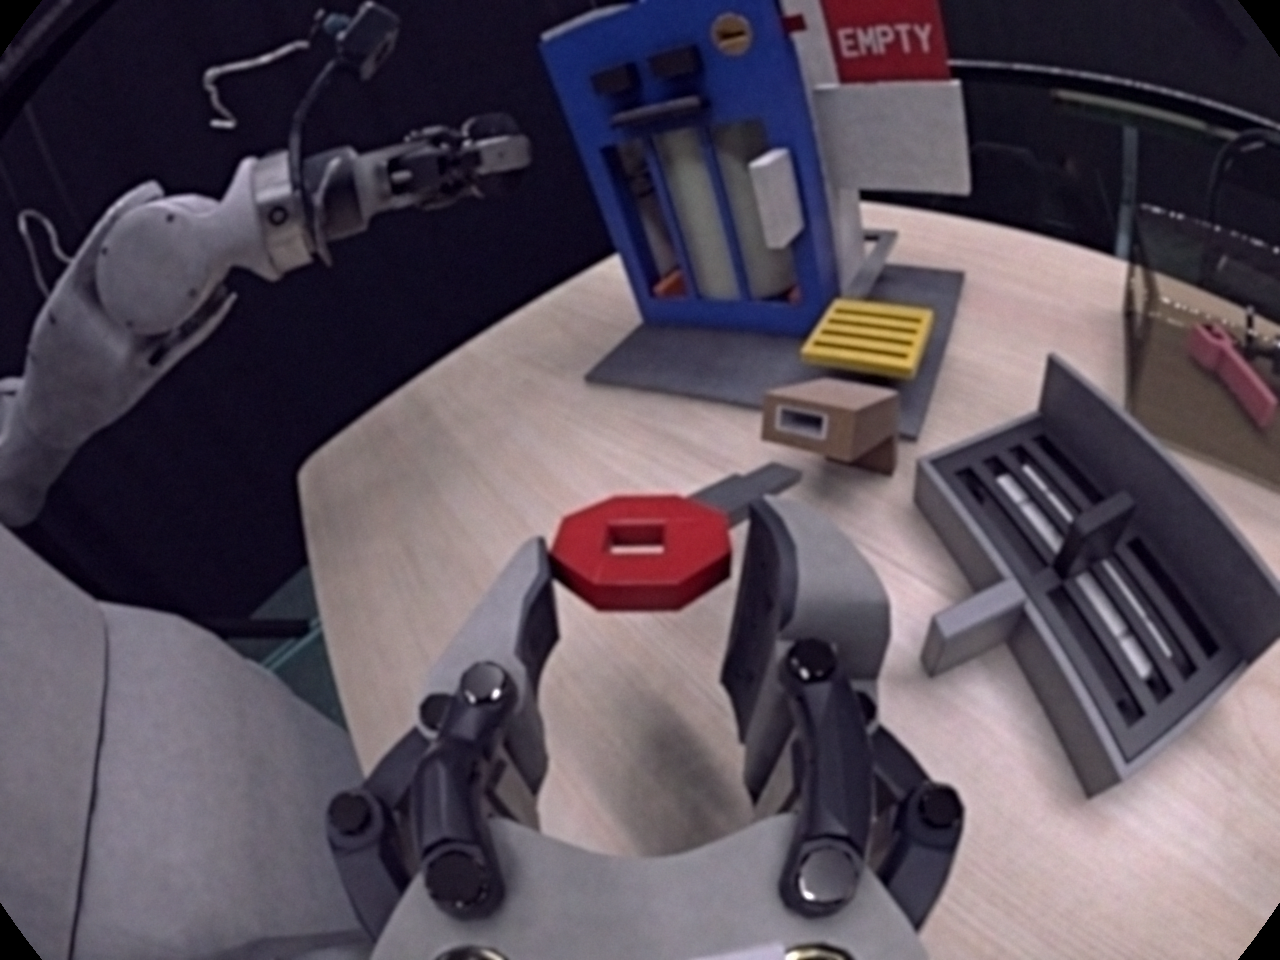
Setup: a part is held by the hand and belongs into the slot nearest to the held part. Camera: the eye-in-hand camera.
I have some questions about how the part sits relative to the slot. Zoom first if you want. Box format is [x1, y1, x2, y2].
[650, 360, 850, 560]
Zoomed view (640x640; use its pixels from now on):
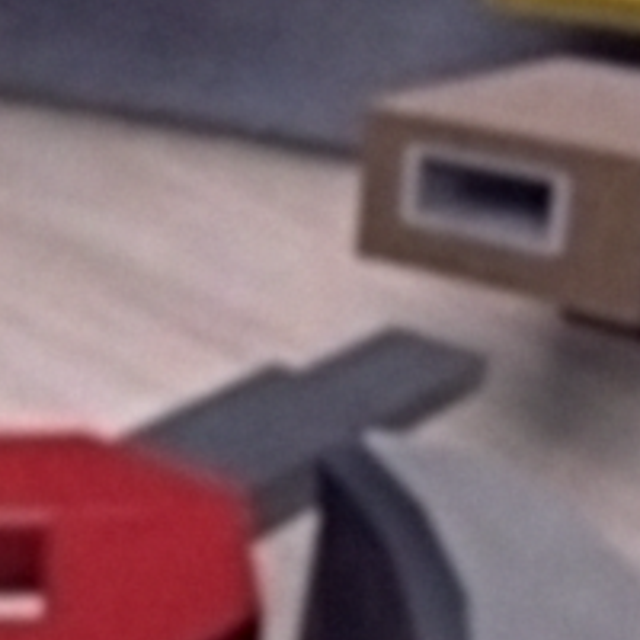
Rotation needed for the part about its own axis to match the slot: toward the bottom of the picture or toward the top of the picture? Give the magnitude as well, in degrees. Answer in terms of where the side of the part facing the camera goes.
0°
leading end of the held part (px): (451,348)
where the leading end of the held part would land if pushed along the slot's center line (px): (486,330)
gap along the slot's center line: 8.3 mm
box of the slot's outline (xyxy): [411, 151, 557, 248]
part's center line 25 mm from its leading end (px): (300,428)
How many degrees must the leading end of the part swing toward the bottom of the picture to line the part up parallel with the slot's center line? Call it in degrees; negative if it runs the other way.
1
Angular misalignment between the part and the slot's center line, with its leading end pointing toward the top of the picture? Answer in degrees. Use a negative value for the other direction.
1
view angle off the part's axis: 38°
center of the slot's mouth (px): (483,198)
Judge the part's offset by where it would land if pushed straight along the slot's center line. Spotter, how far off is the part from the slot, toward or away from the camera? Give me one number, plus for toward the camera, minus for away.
-6.0 mm
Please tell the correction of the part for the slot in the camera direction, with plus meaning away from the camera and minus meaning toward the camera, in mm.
-6.0 mm
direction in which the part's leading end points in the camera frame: [0.74, -0.30, 0.59]
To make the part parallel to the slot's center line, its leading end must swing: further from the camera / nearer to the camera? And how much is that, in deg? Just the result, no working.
8° further
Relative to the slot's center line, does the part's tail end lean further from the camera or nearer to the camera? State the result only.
further
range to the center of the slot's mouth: 17.7 cm
